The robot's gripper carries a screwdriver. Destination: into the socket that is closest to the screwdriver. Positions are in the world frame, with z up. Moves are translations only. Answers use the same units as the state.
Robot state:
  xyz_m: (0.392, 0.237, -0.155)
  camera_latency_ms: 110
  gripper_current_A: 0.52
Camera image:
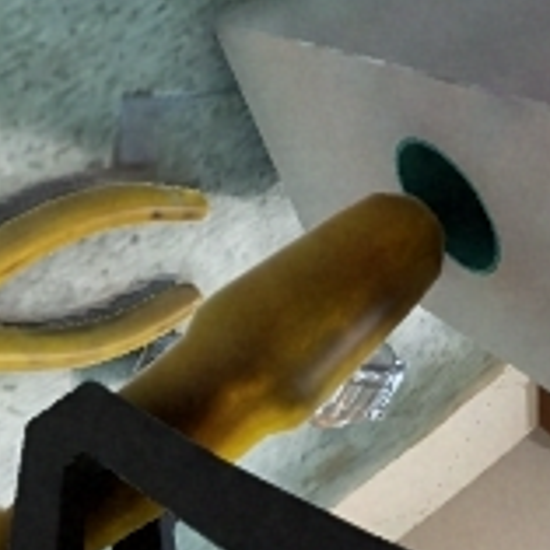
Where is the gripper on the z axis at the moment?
-0.155 m
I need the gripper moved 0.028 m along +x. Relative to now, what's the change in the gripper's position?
(0.028, 0.000, 0.000)
